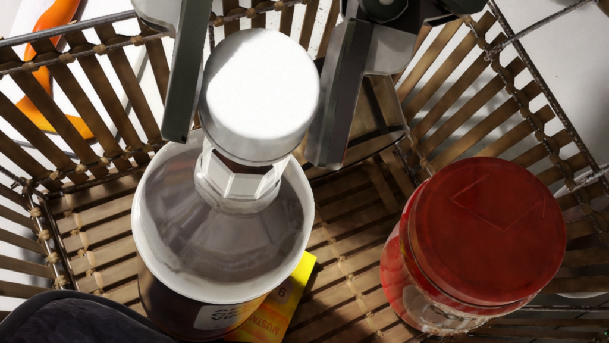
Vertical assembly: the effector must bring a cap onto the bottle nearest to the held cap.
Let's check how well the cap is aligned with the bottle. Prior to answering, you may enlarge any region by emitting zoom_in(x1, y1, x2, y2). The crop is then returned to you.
zoom_in(160, 40, 370, 250)
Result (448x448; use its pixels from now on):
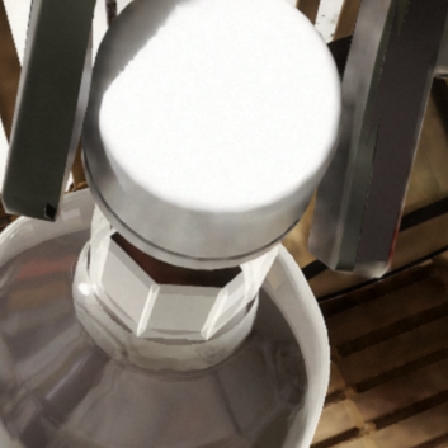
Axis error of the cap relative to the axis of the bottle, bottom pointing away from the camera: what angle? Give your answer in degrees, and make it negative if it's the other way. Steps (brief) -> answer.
If it were straight, the cap would be seen about 30° from end-on
It's seen about 23° from end-on
Its rear end leans 30 - 23 = 7° closer to the camera, so its bottom points farther from the camera
Answer: +7
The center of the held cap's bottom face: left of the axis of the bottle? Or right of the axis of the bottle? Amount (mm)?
left, 1.5 mm
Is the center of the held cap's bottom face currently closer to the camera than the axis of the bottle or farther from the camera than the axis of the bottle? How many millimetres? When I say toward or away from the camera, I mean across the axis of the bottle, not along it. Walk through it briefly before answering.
Bottom at [199, 152], bottle at [190, 214]
Gap along the axis ≈ 13.1 mm
Pushed straight on, it lands at [185, 197]
Its miss has a component of 13.7 px farther from the camera
Scale that way ≈ 6.35 px/mm
Offset = 13.7 / 6.35 = 2.2 mm
Answer: farther, 2.2 mm
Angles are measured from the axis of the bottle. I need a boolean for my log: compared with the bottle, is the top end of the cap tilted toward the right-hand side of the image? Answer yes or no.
yes
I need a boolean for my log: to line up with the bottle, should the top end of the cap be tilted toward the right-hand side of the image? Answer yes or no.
no
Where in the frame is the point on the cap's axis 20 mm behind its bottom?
[227, 90]
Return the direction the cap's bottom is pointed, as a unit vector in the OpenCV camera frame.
[-0.24, 0.27, 0.93]
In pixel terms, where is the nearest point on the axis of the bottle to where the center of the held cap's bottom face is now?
[206, 170]
